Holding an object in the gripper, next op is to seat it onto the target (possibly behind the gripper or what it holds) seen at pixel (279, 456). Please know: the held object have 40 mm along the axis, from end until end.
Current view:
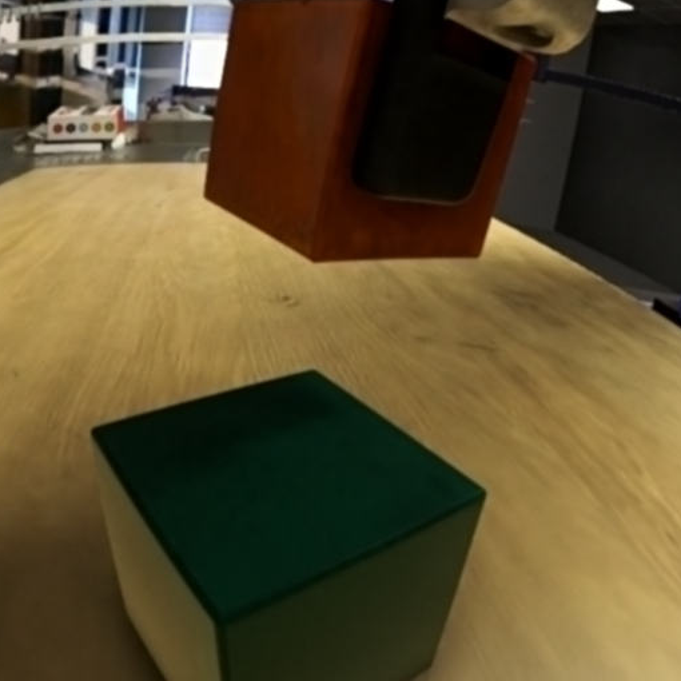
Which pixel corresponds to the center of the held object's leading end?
(338, 225)
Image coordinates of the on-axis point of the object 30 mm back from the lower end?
(373, 69)
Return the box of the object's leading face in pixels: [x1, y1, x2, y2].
[200, 199, 481, 265]
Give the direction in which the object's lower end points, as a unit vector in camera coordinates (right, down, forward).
[-0.21, 0.80, 0.57]
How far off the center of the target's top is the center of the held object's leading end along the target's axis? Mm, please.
32.3 mm
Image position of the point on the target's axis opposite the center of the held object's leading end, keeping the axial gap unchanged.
(292, 263)
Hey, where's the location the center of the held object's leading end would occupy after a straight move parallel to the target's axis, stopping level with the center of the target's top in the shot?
(322, 377)
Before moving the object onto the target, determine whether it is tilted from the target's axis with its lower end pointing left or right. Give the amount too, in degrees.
Left, 5°
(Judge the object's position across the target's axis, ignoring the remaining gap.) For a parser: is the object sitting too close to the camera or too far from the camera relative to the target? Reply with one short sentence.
It is too far from the camera.
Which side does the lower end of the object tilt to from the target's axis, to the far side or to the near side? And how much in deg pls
Far side, 3°
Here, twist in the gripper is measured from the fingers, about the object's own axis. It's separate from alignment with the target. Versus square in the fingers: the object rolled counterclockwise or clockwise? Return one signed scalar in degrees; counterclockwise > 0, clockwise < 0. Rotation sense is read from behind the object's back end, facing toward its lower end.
-1
